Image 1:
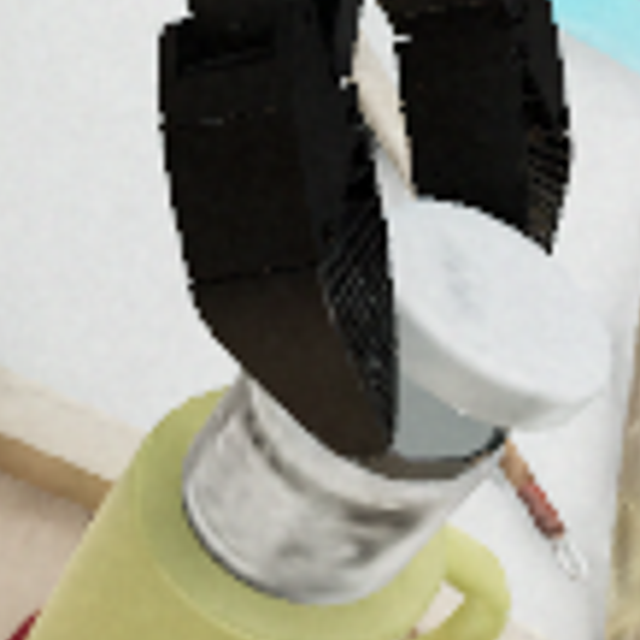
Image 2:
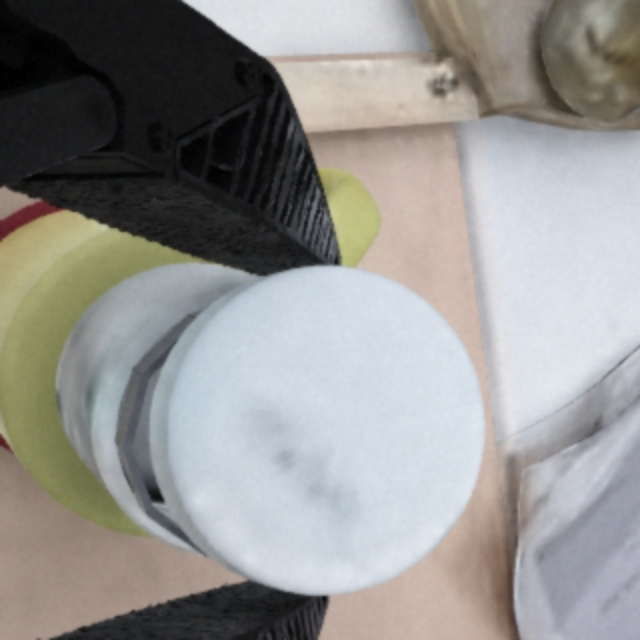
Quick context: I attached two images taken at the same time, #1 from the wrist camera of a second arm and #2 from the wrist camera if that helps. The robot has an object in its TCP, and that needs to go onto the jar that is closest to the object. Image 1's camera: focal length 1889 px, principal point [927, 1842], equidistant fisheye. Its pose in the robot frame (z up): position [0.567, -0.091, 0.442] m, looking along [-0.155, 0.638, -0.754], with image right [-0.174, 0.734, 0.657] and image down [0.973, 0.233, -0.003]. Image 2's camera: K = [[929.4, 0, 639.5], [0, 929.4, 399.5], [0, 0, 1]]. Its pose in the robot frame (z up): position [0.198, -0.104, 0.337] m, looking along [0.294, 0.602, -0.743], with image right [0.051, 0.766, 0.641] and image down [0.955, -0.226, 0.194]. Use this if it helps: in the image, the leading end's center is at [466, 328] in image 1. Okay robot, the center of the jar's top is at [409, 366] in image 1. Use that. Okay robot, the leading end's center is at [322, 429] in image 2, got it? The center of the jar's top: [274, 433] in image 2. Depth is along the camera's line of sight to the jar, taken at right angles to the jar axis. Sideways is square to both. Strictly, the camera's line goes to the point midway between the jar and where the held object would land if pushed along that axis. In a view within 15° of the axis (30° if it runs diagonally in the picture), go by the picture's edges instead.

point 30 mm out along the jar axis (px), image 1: [483, 280]
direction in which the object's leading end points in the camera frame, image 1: [-0.72, 0.18, 0.67]
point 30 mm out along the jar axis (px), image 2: [334, 472]
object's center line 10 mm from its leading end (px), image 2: [345, 429]
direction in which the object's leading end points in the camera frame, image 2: [-0.67, 0.01, 0.74]
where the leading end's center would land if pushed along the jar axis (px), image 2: [294, 413]
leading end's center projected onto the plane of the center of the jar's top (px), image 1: [432, 368]

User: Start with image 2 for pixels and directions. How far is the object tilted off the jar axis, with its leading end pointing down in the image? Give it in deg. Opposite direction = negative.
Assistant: 10.7

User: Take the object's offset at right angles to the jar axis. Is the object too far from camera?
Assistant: Yes

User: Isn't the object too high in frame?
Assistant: Yes

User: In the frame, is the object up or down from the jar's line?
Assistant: It's up from the line in the frame.
